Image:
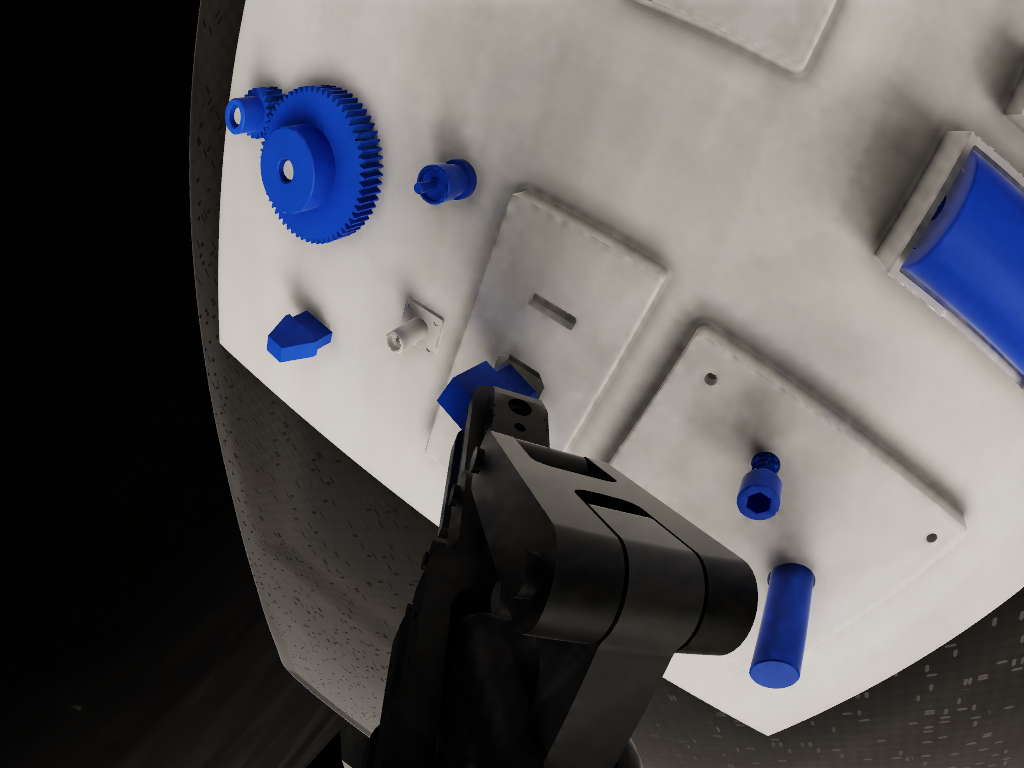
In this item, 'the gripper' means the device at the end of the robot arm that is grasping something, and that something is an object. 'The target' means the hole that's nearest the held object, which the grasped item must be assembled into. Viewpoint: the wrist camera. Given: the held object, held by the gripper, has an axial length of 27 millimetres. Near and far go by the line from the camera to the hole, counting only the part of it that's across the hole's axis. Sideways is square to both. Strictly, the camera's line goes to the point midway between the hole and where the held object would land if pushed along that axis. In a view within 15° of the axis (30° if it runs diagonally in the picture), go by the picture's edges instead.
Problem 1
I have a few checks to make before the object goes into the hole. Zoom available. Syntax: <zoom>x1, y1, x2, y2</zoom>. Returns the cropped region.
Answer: <zoom>470, 340, 570, 440</zoom>
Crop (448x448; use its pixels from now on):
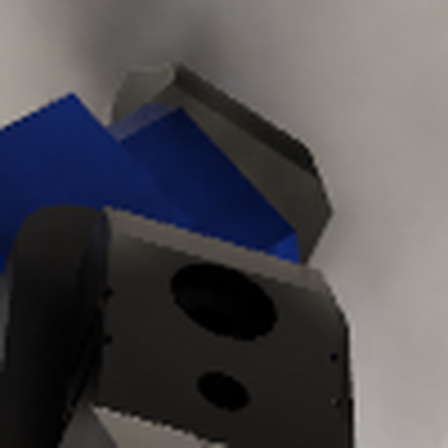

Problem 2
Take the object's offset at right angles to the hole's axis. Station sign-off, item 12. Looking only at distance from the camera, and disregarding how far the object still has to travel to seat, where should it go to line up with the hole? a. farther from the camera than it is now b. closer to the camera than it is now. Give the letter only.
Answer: b

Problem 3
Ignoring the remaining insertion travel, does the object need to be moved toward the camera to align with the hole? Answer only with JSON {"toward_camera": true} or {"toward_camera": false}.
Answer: {"toward_camera": true}

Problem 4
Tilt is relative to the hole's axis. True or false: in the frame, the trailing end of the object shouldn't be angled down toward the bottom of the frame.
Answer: False

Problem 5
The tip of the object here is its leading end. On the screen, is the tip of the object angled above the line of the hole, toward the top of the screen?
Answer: No

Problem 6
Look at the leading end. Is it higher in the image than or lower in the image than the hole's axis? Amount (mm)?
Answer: 1.8 mm lower

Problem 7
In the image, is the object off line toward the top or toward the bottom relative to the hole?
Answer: Toward the bottom
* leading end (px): [211, 200]
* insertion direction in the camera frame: [0.49, -0.43, 0.76]
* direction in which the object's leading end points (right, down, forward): [0.55, -0.34, 0.77]
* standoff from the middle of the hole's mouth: 1.5 mm
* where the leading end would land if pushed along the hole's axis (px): [220, 191]
